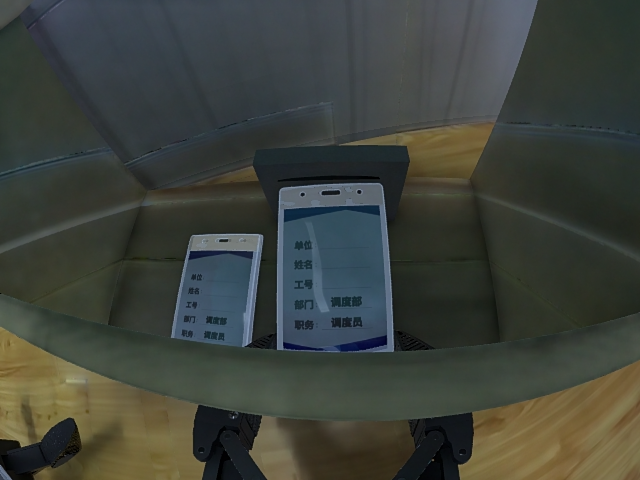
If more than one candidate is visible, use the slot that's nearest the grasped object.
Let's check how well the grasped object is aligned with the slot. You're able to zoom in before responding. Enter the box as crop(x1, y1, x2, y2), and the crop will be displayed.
crop(240, 110, 540, 410)
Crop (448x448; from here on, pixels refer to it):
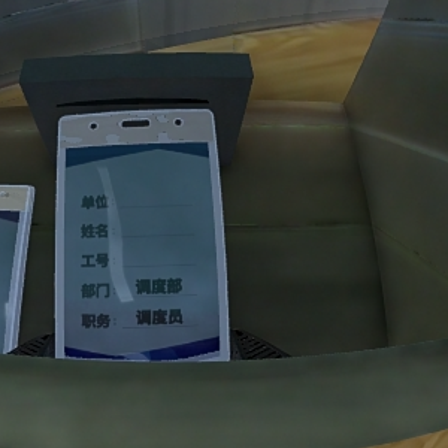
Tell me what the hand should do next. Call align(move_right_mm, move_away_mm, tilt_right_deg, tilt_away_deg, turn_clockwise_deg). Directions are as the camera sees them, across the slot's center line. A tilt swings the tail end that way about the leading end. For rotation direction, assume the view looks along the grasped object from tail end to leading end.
align(-2.0, 0.3, -3, -11, 0)
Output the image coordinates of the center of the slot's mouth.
(131, 101)
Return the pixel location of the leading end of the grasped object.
(135, 111)
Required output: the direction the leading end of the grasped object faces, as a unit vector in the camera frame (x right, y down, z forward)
[-0.02, -0.96, 0.27]
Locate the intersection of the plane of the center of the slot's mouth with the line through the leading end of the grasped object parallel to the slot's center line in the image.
(135, 100)
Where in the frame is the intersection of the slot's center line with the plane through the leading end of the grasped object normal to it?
(131, 111)
